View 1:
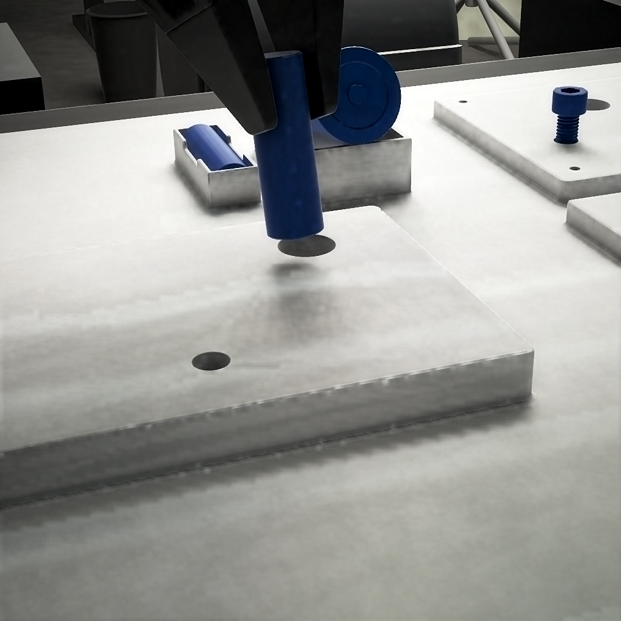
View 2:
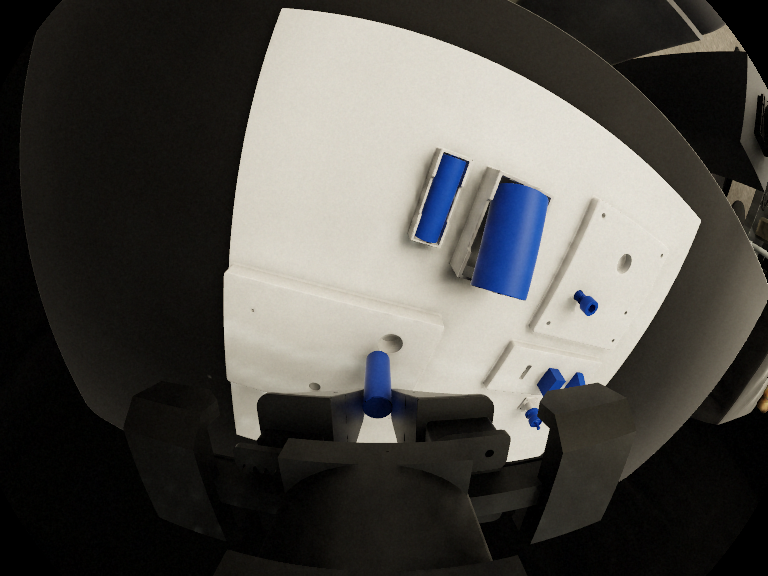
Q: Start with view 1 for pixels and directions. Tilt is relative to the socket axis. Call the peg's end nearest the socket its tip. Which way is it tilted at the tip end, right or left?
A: right
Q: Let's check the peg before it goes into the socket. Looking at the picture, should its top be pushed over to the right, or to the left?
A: Right
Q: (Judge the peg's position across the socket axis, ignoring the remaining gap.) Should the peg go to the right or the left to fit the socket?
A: It should go to the right.
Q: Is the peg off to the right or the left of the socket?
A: It's off to the left.
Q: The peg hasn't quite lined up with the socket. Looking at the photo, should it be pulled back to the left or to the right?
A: It should be pulled back to the right.
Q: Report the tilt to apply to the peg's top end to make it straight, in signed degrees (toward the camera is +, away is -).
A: +8.5°
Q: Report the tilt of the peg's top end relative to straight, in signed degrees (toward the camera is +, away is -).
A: -8.5°
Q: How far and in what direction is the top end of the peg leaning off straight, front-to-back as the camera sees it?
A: 8.5° away from the camera
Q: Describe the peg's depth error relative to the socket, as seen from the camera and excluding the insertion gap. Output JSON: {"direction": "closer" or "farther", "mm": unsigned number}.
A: {"direction": "closer", "mm": 11}
